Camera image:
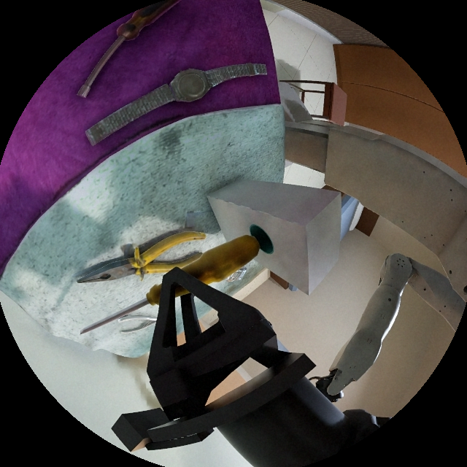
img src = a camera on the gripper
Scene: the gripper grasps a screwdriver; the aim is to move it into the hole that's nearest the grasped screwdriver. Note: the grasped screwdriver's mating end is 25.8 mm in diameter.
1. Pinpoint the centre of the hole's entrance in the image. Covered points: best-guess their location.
(261, 239)
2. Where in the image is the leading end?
(256, 241)
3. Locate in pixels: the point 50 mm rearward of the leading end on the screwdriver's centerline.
(201, 272)
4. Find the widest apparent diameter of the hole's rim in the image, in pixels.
33 px
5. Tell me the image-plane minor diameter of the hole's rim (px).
14 px
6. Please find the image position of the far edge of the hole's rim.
(255, 243)
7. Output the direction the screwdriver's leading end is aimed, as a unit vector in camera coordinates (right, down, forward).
[0.87, -0.48, 0.12]
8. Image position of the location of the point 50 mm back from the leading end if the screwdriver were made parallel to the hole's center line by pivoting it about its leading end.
(204, 279)
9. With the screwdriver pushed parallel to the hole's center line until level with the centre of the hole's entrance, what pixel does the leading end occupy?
(260, 239)
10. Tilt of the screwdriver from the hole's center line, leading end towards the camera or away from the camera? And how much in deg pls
Towards, 11°
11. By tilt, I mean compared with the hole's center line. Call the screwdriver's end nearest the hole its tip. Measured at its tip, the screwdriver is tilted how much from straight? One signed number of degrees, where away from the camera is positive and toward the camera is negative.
-11°
